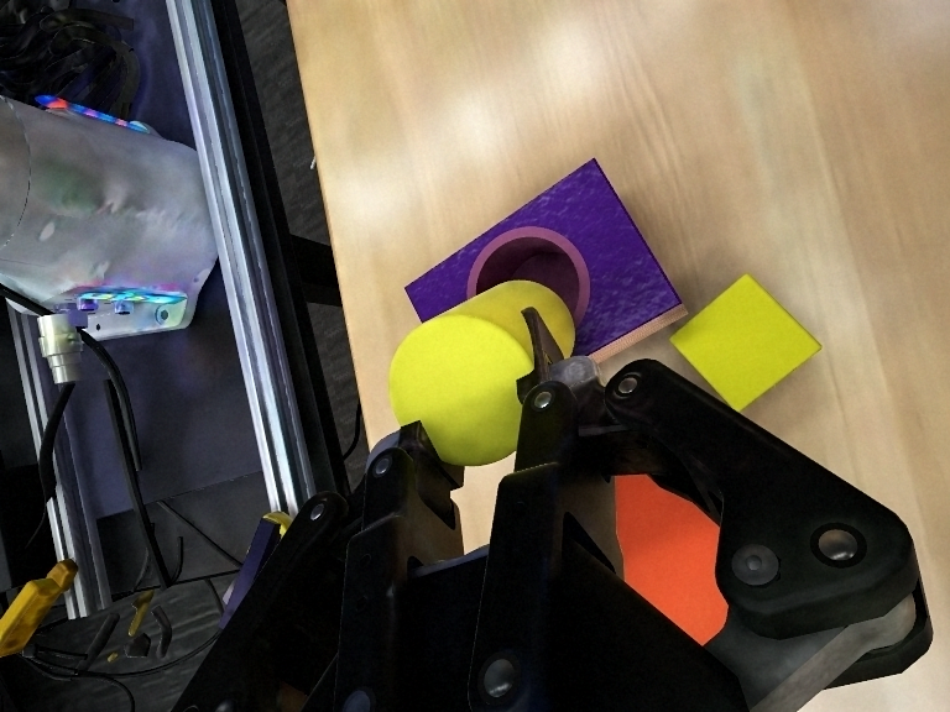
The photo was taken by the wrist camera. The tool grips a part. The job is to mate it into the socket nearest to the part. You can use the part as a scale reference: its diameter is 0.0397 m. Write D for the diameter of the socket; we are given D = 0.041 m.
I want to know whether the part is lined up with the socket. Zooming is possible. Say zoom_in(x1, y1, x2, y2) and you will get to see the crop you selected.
zoom_in(300, 130, 640, 470)
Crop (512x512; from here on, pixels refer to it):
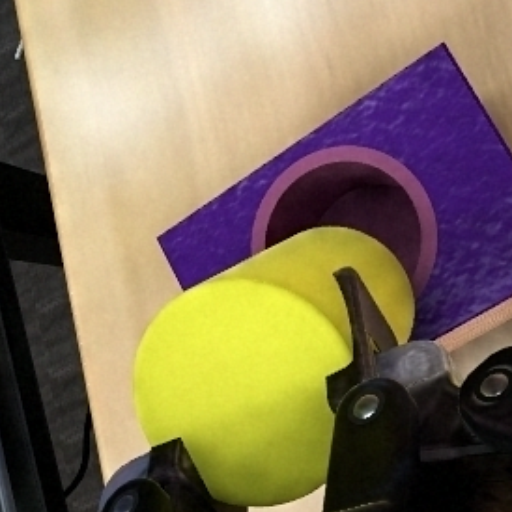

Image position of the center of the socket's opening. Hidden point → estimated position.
(340, 242)

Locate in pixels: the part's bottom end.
(333, 306)

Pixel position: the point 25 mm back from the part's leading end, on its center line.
(310, 329)

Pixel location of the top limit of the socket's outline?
(360, 162)

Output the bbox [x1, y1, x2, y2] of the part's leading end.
[255, 225, 415, 384]

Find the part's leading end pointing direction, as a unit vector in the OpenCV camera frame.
[0.27, -0.23, 0.93]

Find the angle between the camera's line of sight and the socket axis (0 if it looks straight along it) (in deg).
18

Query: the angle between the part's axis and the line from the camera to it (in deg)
16

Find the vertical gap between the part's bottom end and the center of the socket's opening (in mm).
6.2

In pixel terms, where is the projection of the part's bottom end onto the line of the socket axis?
(332, 239)

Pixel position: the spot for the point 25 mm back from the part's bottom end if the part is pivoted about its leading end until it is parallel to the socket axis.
(298, 302)

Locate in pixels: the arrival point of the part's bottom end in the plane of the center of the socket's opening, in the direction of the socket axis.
(340, 307)

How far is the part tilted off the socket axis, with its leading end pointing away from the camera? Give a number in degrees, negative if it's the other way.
9

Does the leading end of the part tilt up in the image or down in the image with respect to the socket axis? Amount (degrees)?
12° up

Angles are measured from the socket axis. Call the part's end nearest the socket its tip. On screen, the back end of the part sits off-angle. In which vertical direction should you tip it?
Up

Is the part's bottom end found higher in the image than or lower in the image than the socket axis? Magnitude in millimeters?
15.9 mm lower

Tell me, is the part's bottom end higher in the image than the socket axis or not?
No

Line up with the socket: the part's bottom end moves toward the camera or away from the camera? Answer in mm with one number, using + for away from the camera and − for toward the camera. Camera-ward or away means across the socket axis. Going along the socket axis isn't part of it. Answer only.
4.3

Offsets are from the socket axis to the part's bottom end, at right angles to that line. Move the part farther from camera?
Yes
